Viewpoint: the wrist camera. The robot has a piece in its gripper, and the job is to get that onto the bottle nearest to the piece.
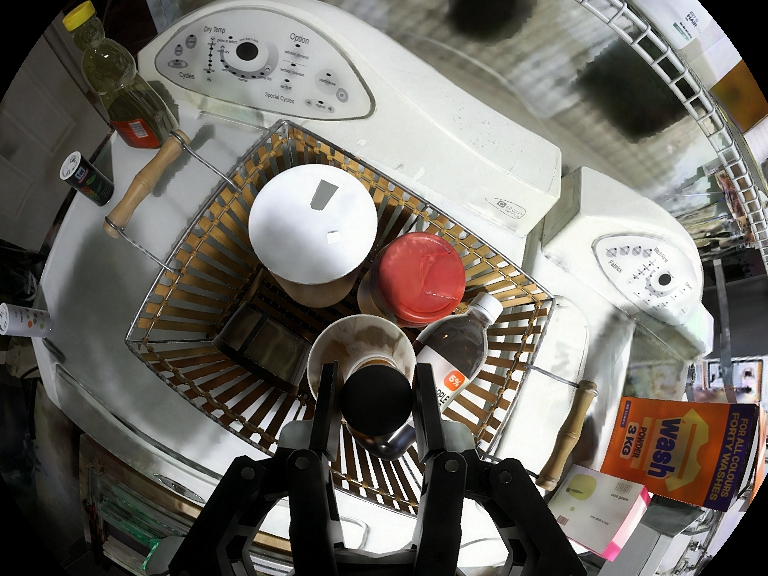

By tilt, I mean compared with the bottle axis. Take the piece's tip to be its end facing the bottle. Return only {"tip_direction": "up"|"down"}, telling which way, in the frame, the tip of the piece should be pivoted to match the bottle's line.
{"tip_direction": "up"}
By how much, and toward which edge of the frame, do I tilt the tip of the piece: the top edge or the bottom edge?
4° toward the top edge
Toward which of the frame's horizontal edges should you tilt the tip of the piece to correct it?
Toward the top edge
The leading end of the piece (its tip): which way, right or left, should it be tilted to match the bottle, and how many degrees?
Left, 13°
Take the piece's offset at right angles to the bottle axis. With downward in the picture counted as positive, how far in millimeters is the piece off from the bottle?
+4.7 mm
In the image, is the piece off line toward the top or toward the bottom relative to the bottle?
Toward the bottom
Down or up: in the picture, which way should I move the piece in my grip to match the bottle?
up
